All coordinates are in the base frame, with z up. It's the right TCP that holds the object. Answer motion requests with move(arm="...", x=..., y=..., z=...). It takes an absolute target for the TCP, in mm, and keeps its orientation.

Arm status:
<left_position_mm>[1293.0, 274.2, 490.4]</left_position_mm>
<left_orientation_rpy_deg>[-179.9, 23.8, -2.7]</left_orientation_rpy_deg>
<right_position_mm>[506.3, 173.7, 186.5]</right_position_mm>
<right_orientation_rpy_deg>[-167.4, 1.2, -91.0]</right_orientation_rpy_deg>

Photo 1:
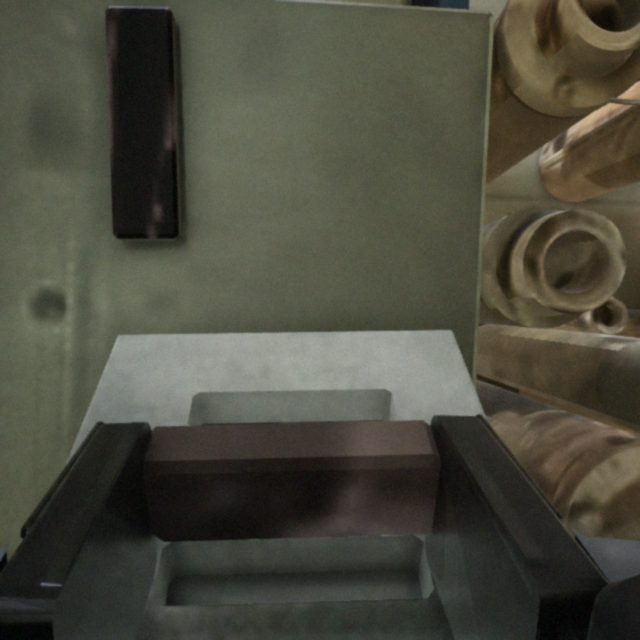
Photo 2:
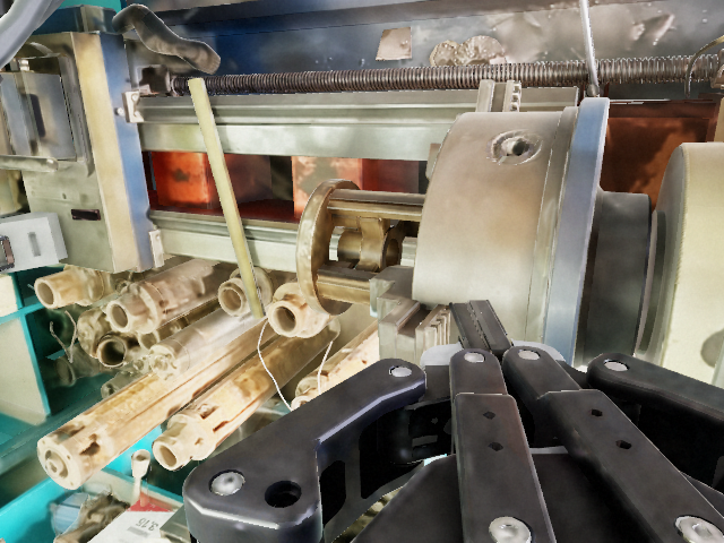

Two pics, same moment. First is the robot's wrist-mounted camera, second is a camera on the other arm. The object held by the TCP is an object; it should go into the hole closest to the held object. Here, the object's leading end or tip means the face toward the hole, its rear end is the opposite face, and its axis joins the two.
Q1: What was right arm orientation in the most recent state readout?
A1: [-167.4, 1.2, -91.0]

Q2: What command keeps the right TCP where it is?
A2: move(arm="right", x=506.3, y=173.7, z=186.5)
